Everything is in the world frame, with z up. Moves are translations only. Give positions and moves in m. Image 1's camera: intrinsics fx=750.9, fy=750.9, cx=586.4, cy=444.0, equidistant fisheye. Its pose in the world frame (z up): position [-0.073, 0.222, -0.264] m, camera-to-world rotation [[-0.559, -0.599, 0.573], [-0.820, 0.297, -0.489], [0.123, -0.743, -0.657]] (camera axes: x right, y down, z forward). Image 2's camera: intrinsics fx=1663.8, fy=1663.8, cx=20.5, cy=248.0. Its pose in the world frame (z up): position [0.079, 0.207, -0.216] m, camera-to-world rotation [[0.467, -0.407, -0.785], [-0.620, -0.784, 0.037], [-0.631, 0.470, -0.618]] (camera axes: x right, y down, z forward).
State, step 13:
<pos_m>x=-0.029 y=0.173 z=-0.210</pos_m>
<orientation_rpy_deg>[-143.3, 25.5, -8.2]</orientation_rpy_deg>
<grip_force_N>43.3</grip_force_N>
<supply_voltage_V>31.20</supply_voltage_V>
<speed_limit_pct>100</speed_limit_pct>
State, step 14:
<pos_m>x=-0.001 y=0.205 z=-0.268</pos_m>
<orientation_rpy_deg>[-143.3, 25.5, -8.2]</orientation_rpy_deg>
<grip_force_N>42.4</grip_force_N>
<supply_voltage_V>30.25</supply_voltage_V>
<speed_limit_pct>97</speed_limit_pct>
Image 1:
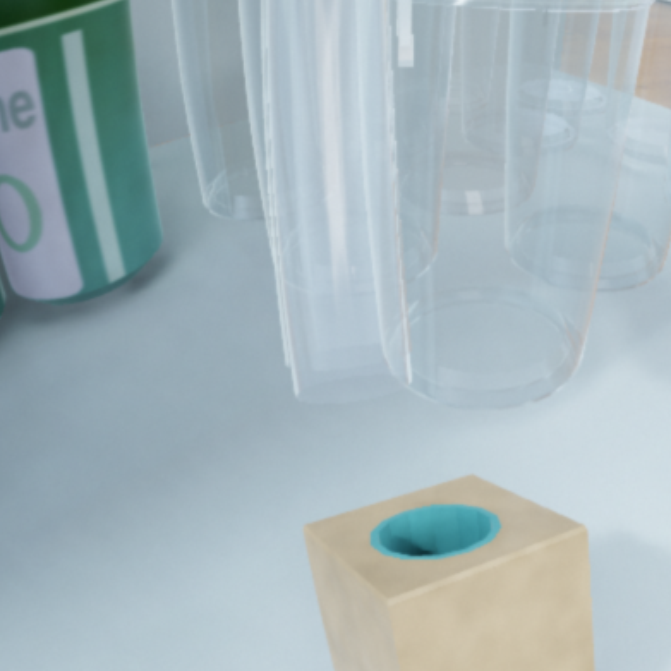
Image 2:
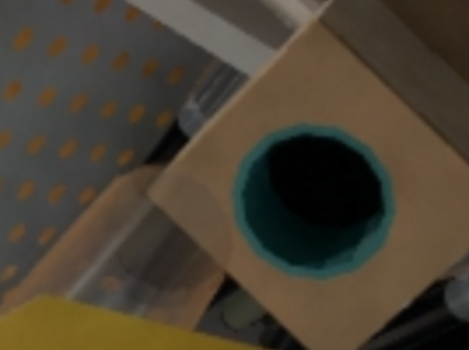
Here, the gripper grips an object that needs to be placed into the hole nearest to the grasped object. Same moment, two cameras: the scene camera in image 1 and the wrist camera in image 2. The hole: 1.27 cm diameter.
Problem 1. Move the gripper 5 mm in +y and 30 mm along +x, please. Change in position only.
x=0.030 y=0.005 z=0.000
